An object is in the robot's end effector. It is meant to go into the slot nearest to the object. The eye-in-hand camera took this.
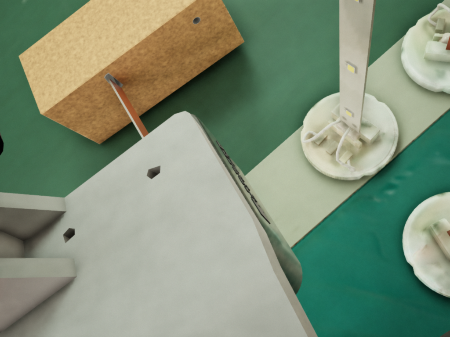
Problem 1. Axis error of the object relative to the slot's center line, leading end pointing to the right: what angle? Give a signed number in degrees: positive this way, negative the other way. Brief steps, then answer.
Leading end at (114, 83)
20 mm back along its center line: (132, 115)
If it were straight, that would be at (130, 116)
The difference has a component of 1.9 px to the right
At about 2.28 px/mm, that's 1.9 / 2.28 = 0.8 mm
Its tail end leans asin(0.8 / 20) = 2° that way, so its leading end points to the left
Final answer: -2
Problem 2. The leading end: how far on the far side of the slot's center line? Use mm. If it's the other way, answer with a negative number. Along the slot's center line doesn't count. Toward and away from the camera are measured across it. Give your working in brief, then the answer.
Leading end at (114, 83), slot at (113, 81)
Gap along the axis ≈ 1.0 mm
Pushed straight in, it lands at (114, 82)
Its miss has a component of 1.0 px further from the camera
Scale that way ≈ 1.46 px/mm
Offset = 1.0 / 1.46 = 0.7 mm
Final answer: 0.7
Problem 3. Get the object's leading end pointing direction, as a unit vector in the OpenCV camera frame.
[-0.49, -0.78, 0.38]
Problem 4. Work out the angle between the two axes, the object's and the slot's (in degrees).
2 degrees
